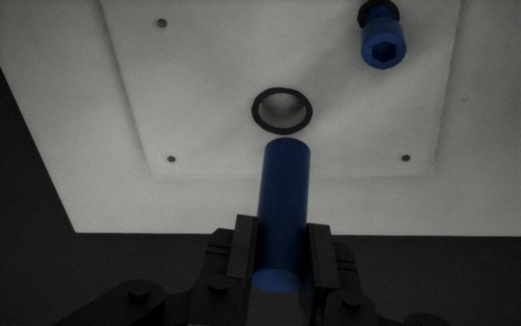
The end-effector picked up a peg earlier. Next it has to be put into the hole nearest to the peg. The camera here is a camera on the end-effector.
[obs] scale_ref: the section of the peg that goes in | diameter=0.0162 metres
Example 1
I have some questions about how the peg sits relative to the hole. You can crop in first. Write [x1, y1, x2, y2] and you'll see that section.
[140, 6, 460, 326]
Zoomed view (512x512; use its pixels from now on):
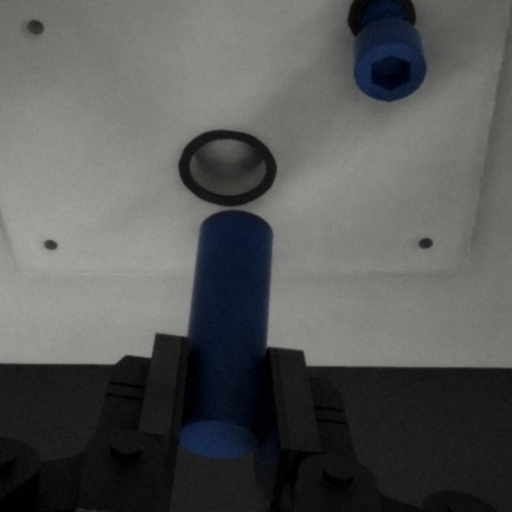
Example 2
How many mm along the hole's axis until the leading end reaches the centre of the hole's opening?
14 mm
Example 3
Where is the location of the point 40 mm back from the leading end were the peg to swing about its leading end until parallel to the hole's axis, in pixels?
(227, 379)
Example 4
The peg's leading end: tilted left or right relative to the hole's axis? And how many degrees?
Right, 1°
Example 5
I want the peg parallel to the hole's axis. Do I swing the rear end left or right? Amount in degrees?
Right, 1°
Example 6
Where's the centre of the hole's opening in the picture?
(227, 169)
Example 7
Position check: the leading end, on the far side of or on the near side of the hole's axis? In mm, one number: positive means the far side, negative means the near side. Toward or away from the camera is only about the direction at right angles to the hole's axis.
6
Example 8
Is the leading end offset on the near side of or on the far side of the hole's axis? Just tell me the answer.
Far side
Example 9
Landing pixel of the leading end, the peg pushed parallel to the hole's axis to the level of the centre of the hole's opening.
(238, 189)
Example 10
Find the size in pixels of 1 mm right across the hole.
4.5
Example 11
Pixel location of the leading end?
(236, 232)
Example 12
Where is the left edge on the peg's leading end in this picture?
(199, 229)
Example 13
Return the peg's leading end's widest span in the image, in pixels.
74 px
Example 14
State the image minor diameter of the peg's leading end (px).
47 px
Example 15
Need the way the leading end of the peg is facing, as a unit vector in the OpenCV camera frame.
[0.09, -0.79, 0.61]
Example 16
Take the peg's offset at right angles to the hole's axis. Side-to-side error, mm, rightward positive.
3 mm
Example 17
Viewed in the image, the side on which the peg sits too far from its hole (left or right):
Right
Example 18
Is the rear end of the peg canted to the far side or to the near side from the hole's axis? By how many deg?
Far side, 7°
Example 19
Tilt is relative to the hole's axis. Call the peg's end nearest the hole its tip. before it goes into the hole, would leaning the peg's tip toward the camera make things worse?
yes
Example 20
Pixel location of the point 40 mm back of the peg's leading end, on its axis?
(222, 393)
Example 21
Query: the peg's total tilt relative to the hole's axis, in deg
8°
